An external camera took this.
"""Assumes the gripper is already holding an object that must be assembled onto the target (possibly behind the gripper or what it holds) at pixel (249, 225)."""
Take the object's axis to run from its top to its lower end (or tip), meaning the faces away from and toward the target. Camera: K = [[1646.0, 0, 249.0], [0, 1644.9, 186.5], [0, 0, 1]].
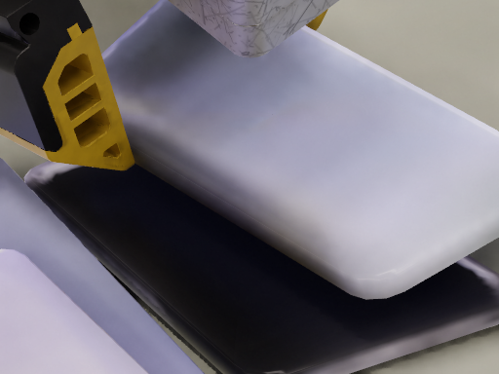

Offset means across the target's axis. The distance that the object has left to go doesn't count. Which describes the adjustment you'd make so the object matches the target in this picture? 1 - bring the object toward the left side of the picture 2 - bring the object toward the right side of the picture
1
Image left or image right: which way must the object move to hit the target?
Image left
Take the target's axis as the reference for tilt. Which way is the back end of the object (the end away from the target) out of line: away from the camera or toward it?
Toward it
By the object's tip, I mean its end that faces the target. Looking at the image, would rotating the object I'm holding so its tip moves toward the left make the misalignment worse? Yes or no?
No
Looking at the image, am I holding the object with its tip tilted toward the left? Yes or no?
No
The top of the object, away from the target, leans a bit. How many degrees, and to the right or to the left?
9° to the left
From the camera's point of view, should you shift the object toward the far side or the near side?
The near side
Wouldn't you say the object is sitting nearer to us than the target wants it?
No
